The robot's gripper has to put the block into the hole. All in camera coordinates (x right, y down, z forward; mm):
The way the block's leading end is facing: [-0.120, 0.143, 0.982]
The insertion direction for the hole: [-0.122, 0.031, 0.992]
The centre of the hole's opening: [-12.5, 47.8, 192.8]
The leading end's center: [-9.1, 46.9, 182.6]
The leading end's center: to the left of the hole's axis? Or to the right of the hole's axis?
right
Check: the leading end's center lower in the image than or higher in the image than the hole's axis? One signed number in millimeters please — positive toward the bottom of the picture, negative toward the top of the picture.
-1
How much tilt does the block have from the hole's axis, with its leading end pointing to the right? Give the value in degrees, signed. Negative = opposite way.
0
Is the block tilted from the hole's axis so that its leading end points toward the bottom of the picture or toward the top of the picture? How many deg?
down, 6°
